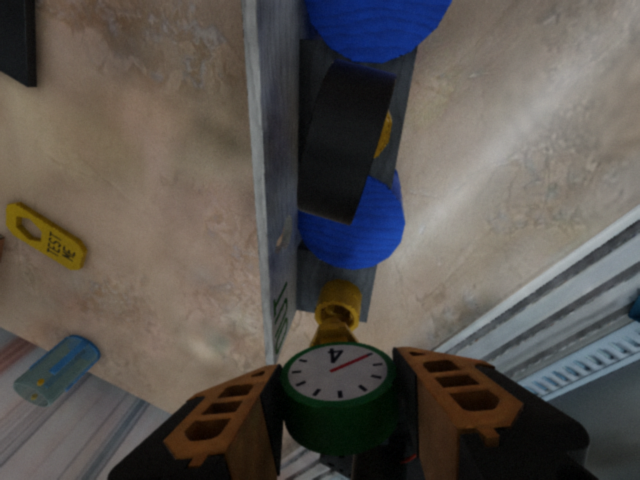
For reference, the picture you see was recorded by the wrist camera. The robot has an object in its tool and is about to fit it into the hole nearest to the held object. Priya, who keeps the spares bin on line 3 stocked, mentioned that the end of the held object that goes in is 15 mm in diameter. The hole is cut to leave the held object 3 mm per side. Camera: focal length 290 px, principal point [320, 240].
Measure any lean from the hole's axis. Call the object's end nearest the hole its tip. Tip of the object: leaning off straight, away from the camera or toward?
Away
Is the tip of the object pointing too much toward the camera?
No
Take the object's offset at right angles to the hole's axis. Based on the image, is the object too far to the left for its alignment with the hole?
Yes
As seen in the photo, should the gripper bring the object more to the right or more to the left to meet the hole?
It should bring it more to the right.
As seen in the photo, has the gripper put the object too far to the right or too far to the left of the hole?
It has put it too far to the left.
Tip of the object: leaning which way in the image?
Left
